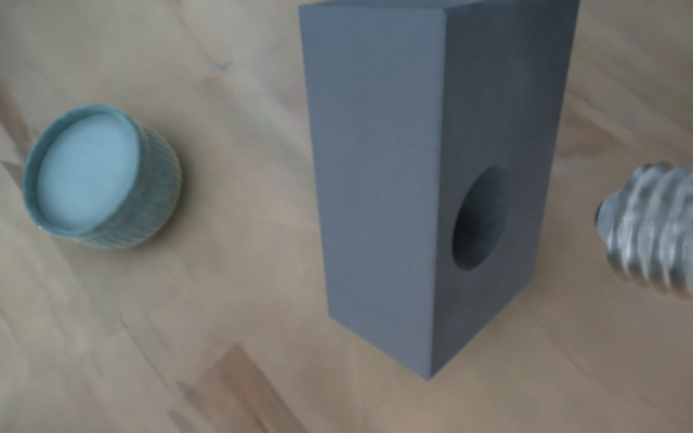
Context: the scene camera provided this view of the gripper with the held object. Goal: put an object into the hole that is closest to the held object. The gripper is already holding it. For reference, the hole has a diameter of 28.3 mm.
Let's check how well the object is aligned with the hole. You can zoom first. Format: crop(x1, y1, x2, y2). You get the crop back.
crop(373, 40, 693, 360)
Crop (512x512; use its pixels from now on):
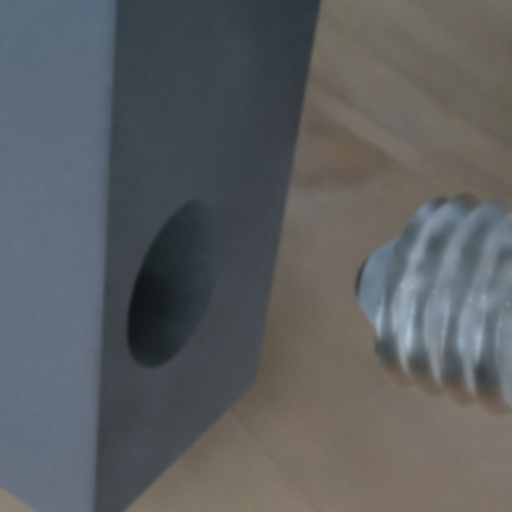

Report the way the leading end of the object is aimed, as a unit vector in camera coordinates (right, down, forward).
[-0.60, -0.21, 0.77]

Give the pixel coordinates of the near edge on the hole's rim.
(137, 275)

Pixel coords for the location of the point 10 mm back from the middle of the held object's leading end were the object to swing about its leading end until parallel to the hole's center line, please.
(444, 301)

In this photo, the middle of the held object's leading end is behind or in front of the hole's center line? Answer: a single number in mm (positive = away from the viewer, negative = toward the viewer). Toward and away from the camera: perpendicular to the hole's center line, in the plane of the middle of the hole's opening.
4.5

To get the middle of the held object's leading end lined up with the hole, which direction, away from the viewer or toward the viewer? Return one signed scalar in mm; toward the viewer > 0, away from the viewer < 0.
4.5

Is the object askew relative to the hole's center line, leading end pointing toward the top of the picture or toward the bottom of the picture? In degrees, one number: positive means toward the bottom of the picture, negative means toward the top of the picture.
4.6

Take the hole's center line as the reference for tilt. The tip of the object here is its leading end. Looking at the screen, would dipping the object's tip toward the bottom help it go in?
No

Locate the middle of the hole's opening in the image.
(178, 285)

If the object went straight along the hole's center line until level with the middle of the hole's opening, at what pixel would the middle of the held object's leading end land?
(209, 233)

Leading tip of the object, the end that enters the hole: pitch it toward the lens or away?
Toward the lens

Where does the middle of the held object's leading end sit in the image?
(364, 278)
